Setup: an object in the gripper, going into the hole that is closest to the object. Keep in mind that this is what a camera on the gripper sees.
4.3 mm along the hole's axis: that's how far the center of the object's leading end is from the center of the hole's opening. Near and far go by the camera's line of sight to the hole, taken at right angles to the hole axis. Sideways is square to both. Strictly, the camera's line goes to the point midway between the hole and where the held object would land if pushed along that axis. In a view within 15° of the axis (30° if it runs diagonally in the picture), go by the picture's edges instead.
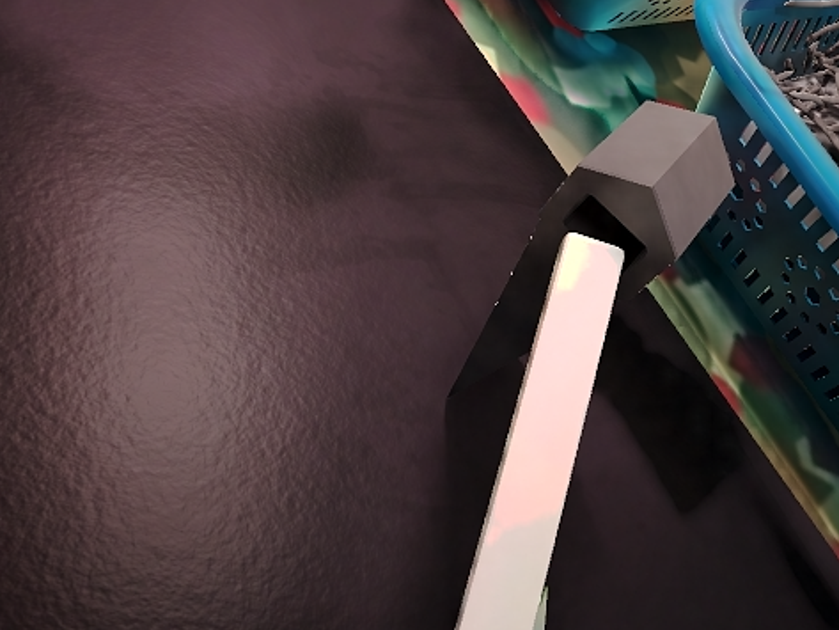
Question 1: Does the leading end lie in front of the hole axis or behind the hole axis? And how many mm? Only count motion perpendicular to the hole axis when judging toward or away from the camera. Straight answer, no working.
In front, 0.2 mm
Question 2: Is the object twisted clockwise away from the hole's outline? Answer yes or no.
No
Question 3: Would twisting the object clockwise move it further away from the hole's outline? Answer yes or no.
No
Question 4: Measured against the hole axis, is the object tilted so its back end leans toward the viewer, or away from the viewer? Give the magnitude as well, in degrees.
Away, 17°
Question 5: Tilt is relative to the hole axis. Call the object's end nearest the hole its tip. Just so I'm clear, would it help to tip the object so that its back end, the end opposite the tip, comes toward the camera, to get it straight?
Yes
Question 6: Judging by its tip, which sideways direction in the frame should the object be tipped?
Right
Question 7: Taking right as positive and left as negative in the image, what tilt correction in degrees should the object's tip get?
24°
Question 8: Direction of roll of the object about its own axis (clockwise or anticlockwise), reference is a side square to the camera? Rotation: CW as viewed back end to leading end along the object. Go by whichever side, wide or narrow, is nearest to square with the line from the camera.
Clockwise
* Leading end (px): (593,244)
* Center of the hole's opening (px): (604,235)
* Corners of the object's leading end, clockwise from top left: (567,228), (627,248), (618,260), (560,240)
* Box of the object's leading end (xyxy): [560, 228, 627, 260]
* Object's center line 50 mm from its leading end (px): (529,492)
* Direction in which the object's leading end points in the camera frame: [0.28, -0.91, 0.31]
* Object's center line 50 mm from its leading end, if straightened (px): (453,397)
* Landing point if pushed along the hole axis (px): (603,233)
